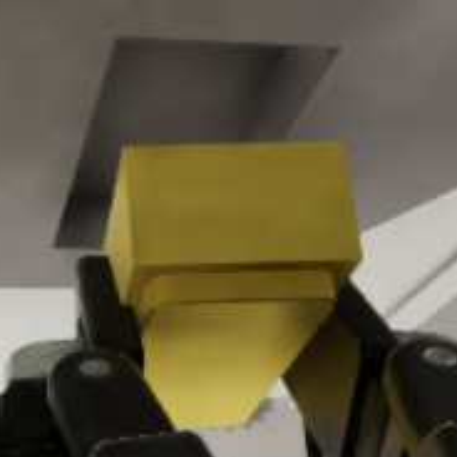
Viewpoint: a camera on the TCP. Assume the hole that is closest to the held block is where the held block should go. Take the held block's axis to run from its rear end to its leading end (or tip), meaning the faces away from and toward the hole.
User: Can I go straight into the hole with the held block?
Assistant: Not yet. Roll the held block 5.7 deg clockwise, as seen from its rear end. Move the held block 2.1 mm to the left and 5.5 mm away from the viewer. Then push it straight in.
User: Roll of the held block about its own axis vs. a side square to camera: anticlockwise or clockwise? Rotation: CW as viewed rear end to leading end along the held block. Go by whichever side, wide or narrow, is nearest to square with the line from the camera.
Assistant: clockwise
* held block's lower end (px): (192, 250)
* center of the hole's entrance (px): (172, 165)
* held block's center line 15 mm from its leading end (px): (200, 328)
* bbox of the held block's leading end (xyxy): [88, 140, 343, 326]
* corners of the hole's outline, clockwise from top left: (115, 36), (341, 47), (210, 251), (52, 248)
